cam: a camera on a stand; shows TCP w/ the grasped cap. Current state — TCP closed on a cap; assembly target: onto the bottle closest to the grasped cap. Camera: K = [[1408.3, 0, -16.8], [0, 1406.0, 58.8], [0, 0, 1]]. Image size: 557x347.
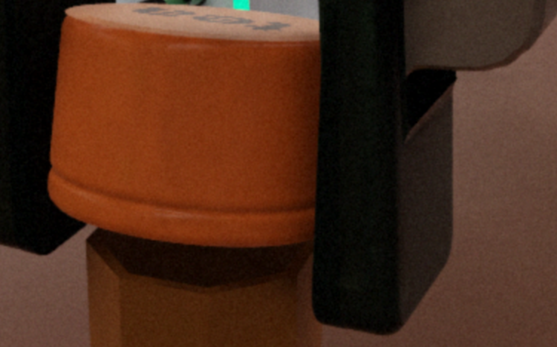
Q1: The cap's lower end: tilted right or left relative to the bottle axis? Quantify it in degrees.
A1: 6° left

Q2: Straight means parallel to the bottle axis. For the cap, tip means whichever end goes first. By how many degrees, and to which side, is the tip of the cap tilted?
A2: 6° to the left

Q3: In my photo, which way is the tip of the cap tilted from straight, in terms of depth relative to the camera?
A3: Toward the camera

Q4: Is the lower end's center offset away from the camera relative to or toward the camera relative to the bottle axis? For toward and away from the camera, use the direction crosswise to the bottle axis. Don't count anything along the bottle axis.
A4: toward

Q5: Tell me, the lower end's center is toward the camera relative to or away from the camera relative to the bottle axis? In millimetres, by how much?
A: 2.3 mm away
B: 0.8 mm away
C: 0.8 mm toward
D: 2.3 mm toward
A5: D
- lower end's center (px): (190, 209)
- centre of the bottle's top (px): (202, 238)
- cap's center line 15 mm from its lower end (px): (201, 73)
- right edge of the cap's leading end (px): (337, 223)
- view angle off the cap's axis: 76°
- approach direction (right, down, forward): [0.07, 0.94, 0.32]
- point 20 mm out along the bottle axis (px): (199, 68)
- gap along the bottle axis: 4.5 mm
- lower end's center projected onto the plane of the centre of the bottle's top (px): (191, 247)
